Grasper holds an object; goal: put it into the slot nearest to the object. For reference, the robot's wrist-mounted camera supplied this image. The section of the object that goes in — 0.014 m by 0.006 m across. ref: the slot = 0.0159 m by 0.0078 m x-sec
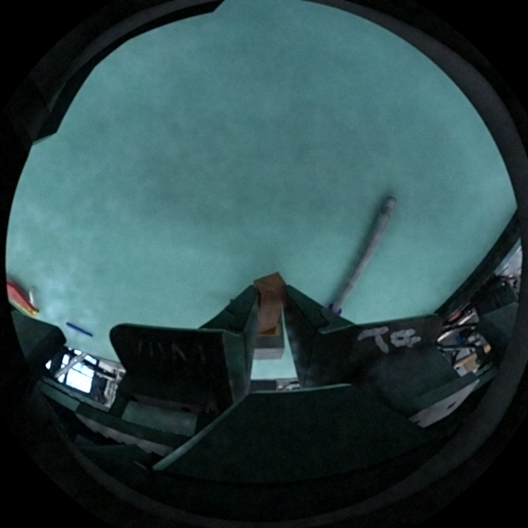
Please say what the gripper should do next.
Roll the object 24.0 degrees clockwise, as seen from its back end. Then push it straight in.
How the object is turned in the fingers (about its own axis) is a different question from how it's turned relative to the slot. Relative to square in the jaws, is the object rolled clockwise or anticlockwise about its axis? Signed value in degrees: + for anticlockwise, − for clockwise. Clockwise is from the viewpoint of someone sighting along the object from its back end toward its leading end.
24.1
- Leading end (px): (266, 327)
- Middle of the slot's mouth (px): (266, 329)
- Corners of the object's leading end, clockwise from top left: (256, 329), (274, 321), (276, 326), (258, 333)
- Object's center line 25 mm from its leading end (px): (267, 310)
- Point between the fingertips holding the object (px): (270, 295)
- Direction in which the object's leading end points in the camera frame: [-0.02, 0.67, 0.74]
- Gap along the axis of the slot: 4.3 mm
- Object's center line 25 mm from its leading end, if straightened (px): (267, 310)
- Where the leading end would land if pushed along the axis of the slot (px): (266, 330)
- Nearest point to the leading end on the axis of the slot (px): (266, 327)
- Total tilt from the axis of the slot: 0.1 degrees
